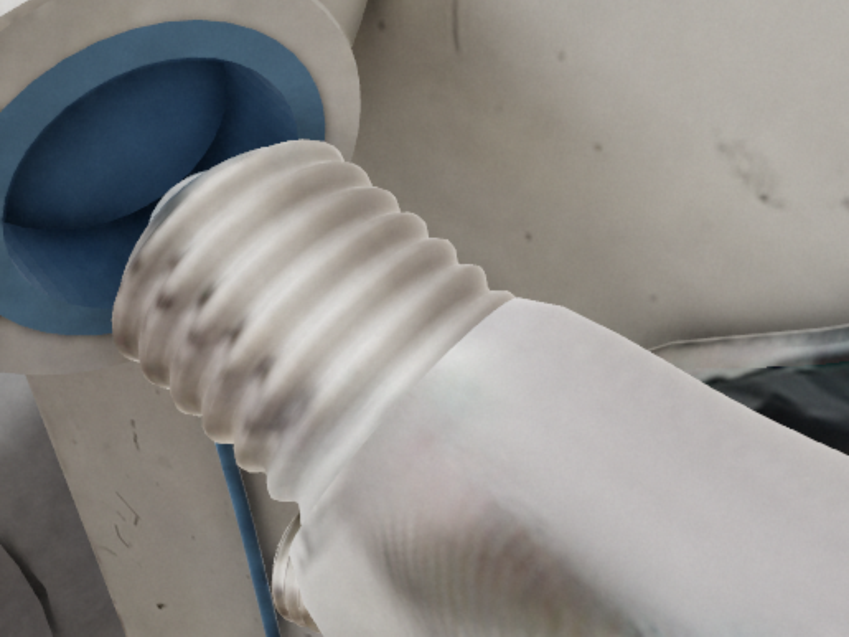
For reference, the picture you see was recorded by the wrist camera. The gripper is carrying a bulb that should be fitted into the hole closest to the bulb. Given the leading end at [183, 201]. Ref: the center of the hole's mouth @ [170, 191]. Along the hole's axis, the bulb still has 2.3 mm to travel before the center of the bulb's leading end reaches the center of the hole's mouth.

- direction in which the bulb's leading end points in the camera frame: [-0.76, -0.63, 0.16]
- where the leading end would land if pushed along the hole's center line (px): [170, 188]
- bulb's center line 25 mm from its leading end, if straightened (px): [343, 367]

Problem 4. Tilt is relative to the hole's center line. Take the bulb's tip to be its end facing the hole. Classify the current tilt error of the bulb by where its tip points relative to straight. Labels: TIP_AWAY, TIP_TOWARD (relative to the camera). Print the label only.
TIP_TOWARD

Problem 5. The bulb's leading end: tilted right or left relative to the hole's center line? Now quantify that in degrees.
4° left

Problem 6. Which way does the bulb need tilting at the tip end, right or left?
Right

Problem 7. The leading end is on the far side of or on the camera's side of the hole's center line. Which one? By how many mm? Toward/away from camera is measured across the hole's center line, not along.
0 mm
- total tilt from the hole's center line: 13°
